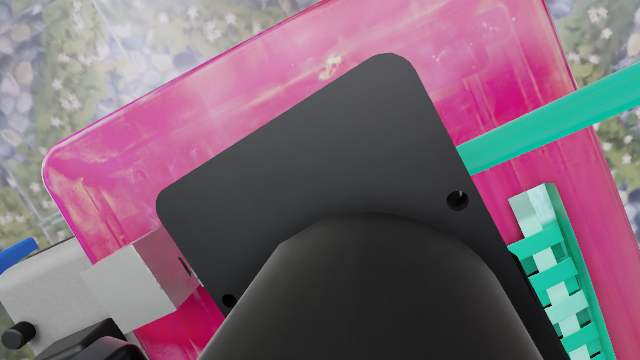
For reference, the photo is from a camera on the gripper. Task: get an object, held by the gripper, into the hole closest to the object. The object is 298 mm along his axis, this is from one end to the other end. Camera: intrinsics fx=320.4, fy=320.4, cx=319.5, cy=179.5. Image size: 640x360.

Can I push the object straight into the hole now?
Not yet. Tilt the object's back end 10° away from the camera, pivoting on its leading end. Shift the object 11 mm up in the image and 2 mm away from the camera. Then push it straight in.
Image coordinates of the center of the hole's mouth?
(185, 266)
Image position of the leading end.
(196, 278)
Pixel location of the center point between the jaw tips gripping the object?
(383, 194)
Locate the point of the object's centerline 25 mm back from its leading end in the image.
(220, 267)
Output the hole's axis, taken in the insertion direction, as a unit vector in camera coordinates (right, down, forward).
[-0.86, 0.44, 0.25]
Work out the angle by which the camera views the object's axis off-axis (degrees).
40
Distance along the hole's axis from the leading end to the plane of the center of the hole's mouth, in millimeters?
7 mm
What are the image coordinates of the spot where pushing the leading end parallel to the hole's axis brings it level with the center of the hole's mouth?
(189, 281)
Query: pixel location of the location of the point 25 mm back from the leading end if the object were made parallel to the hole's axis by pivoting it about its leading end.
(224, 264)
